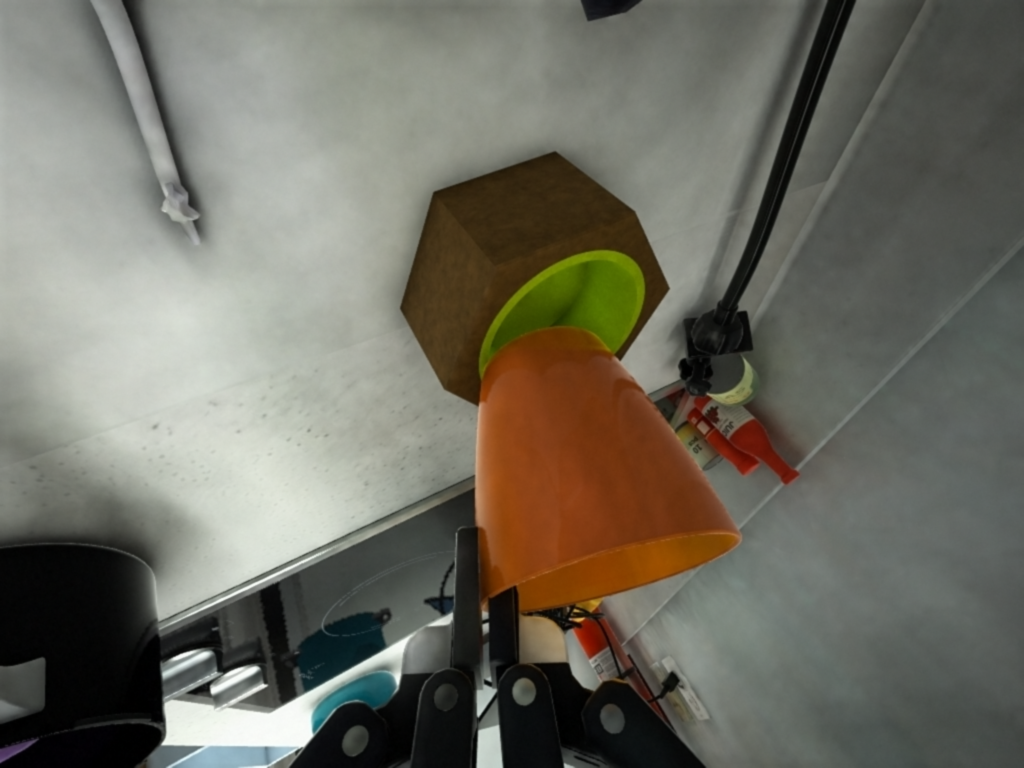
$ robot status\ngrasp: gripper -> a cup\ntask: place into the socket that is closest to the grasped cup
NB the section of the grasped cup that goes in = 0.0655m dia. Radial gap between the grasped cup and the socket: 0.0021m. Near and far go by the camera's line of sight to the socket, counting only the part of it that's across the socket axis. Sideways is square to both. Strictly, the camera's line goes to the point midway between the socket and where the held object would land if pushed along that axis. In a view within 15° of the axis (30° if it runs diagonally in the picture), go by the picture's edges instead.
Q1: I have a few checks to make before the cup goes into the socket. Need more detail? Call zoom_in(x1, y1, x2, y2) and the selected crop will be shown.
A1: zoom_in(300, 140, 750, 590)
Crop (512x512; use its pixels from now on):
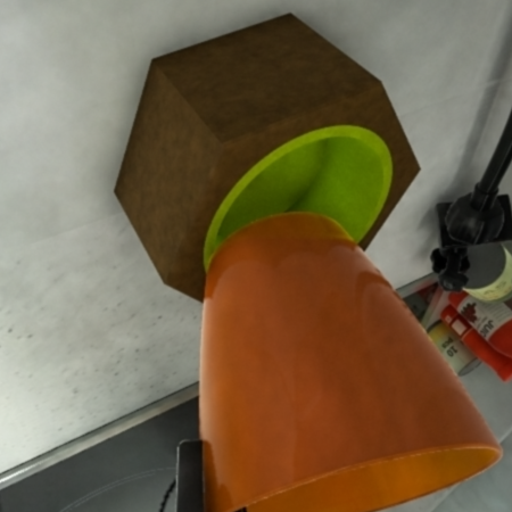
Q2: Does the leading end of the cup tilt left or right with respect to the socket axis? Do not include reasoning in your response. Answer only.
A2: Right
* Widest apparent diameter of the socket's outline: 200 px
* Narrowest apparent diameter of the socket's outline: 114 px
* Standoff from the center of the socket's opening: 0.0073 m
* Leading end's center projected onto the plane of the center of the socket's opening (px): [266, 244]
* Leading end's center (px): [276, 258]
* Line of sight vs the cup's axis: 56°
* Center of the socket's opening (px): [302, 223]
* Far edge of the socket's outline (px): [330, 263]
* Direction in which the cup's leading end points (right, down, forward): [-0.21, -0.81, 0.55]
